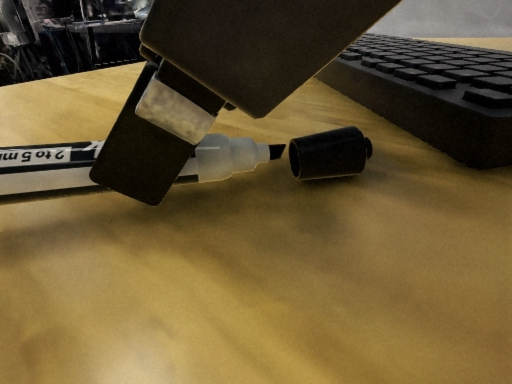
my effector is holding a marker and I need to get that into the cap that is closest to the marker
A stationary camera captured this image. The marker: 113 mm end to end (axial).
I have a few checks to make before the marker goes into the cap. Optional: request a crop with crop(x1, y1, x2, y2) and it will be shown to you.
crop(210, 90, 320, 200)
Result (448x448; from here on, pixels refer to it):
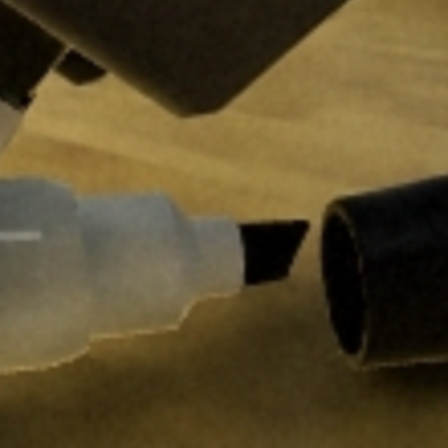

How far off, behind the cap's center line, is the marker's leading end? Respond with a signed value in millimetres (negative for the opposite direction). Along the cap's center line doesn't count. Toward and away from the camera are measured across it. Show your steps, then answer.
Leading end at (308, 238), cap at (343, 285)
Gap along the axis ≈ 2.8 mm
Pushed straight in, it lands at (338, 233)
Its miss has a component of 3.0 px toward the viewer
Scale that way ≈ 2.87 px/mm
Offset = 3.0 / 2.87 = 1.0 mm
So: -1.0

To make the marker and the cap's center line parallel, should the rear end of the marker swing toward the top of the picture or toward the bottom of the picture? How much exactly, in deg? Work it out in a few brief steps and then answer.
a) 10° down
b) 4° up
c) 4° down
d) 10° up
Leading end at (308, 238)
20 mm back along its center line: (85, 258)
If it were straight, that would be at (86, 273)
The difference has a component of 14.9 px toward the top of the picture
At about 11.64 px/mm, that's 14.9 / 11.64 = 1.3 mm
Its rear end leans asin(1.3 / 20) = 4° that way, so its leading end points toward the bottom of the picture
So: c

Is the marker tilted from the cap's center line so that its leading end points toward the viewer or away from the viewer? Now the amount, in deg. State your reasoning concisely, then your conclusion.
If it were straight, the marker would be seen about 77° from end-on
It's seen about 74° from end-on
Its rear end leans 77 - 74 = 3° toward the viewer, so its leading end points away from the viewer
So: Away, 3°

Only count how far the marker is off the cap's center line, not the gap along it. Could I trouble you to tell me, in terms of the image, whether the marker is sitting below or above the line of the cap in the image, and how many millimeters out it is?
Above, 4.6 mm

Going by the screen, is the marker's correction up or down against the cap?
The correction is down on the screen.

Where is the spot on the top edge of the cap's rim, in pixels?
(332, 212)

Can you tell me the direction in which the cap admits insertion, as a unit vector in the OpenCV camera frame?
[0.98, -0.17, 0.12]

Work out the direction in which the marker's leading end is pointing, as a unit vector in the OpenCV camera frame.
[0.98, -0.11, 0.17]

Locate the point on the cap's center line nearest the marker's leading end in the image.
(313, 289)
